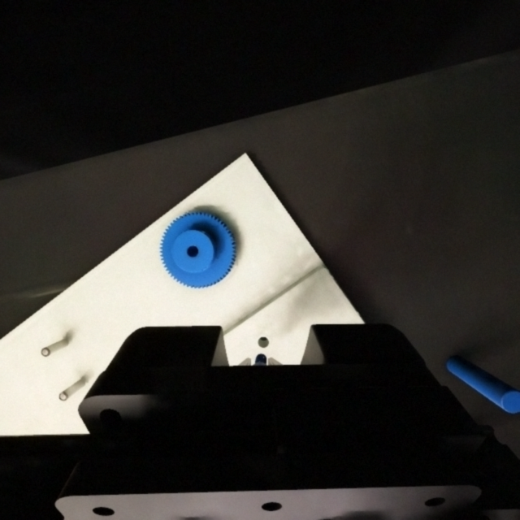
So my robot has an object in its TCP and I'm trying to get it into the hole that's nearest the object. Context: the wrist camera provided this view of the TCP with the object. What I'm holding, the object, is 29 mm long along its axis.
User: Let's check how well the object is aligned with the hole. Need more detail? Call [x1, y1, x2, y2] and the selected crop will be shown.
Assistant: [210, 290, 310, 390]
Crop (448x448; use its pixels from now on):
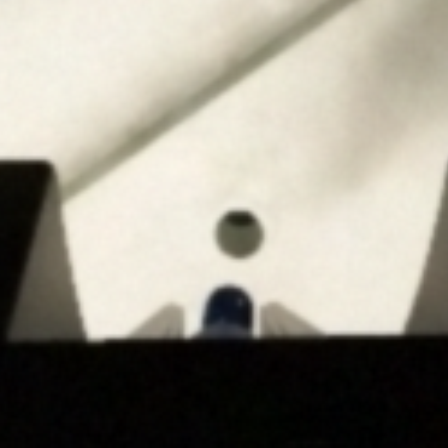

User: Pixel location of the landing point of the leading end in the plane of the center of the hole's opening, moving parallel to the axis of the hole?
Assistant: (233, 255)

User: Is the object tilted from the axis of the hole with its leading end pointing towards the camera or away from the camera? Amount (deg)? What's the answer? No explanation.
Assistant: Away, 5 degrees

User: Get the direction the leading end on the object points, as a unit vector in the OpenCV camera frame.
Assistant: [0.04, 0.02, 1.00]

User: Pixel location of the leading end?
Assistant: (229, 309)

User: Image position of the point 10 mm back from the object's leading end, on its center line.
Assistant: (226, 335)

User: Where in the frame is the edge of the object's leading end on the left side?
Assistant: (204, 306)

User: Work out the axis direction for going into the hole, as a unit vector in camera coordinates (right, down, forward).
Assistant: [0.05, -0.07, 1.00]

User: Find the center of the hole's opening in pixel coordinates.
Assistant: (239, 234)

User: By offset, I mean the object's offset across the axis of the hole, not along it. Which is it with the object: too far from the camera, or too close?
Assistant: Too far from the camera, 4.0 mm.
